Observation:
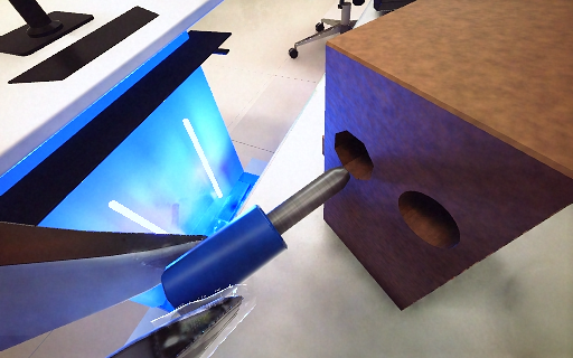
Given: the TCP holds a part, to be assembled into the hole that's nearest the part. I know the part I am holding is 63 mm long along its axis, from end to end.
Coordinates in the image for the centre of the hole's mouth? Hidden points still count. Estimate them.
(352, 156)
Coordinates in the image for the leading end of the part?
(345, 171)
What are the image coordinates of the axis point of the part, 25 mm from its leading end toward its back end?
(284, 216)
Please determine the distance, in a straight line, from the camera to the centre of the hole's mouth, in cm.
8.1 cm
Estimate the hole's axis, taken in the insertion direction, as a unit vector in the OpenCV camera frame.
[0.84, -0.49, 0.24]
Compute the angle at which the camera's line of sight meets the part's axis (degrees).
70
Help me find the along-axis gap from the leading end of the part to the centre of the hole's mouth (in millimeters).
3
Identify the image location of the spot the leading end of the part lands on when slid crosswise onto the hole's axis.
(345, 160)
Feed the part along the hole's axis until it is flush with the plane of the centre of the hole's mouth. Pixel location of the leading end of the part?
(351, 167)
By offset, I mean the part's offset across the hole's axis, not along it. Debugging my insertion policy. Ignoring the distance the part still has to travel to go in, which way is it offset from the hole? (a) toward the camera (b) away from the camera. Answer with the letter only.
b
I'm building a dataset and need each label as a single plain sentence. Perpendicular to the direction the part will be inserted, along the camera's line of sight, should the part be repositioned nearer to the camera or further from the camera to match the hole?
It should be repositioned nearer to the camera.
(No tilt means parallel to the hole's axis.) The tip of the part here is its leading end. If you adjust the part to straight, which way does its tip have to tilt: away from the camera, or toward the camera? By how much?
Away from the camera, 6 degrees
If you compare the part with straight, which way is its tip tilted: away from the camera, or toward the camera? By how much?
Toward the camera, 6 degrees
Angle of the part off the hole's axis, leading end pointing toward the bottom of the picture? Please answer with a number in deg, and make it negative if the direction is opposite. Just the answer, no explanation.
-4
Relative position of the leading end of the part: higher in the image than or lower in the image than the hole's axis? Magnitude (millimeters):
3 mm lower
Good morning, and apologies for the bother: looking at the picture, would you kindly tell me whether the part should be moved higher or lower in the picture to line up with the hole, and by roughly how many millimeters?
Higher, by 3 mm
